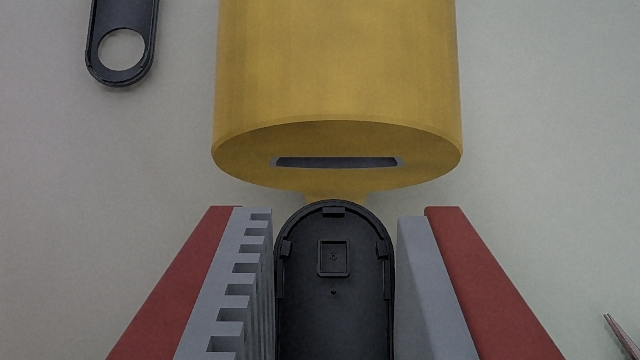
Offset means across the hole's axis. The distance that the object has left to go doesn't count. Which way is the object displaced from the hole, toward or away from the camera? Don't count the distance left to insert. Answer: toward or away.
toward
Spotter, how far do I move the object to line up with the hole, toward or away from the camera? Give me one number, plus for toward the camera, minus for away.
-5 mm
